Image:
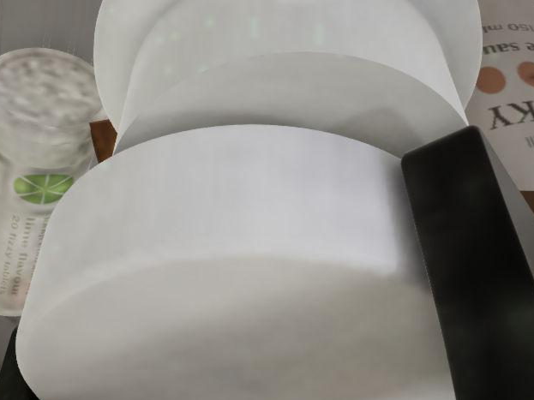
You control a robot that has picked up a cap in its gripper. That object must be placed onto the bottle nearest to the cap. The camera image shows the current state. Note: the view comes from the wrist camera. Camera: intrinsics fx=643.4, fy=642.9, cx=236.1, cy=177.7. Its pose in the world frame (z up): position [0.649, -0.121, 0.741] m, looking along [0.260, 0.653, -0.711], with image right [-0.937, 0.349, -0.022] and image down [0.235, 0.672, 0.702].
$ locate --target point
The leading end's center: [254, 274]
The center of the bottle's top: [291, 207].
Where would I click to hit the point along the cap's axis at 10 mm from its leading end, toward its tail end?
[253, 355]
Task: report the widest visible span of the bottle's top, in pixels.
372 px
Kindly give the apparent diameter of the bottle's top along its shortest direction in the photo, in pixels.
256 px
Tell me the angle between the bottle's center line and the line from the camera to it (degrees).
47°
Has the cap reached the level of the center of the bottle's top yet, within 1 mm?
no
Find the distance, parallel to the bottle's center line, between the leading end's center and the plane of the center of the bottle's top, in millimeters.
4.2 mm
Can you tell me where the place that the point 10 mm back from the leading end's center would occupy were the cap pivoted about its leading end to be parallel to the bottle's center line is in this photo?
[253, 353]
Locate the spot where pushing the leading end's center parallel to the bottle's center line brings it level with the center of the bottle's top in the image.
[254, 245]
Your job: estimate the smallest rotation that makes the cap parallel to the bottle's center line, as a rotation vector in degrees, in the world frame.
[2, -1, 0]
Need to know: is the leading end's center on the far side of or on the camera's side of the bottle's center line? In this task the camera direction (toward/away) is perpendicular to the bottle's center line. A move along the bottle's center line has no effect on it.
far side
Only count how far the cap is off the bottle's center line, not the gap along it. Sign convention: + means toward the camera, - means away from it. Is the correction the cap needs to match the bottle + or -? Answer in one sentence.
The correction is +.
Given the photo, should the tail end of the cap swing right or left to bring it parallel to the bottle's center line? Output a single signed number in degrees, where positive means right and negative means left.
0
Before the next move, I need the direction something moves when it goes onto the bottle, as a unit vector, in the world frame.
[0.00, 0.00, -1.00]
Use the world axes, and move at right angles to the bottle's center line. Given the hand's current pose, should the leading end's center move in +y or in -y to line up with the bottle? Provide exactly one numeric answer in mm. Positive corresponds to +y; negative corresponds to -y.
-5.0
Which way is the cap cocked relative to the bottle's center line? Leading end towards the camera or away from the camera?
towards
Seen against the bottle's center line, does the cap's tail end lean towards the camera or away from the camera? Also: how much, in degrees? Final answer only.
away, 2°
